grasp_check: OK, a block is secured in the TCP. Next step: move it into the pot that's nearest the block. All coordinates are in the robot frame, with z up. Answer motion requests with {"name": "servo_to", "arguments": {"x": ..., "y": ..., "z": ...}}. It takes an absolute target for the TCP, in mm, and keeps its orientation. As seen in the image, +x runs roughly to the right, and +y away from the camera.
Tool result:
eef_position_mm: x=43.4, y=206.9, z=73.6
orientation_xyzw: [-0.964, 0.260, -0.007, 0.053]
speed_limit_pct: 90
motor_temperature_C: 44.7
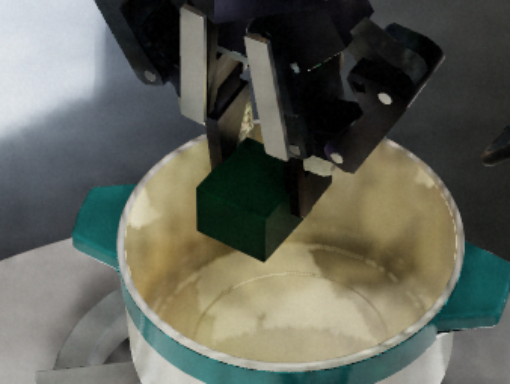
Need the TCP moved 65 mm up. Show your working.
Now at x=43.4, y=206.9, z=73.6
Move by x=0.0, y=0.0, z=65.0
x: 43.4 + 0.0 = 43.4
y: 206.9 + 0.0 = 206.9
z: 73.6 + 65.0 = 138.6
Answer: {"name": "servo_to", "arguments": {"x": 43.4, "y": 206.9, "z": 138.6}}
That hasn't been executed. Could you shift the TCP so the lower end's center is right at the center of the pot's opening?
{"name": "servo_to", "arguments": {"x": 56.7, "y": 201.5, "z": 71.2}}
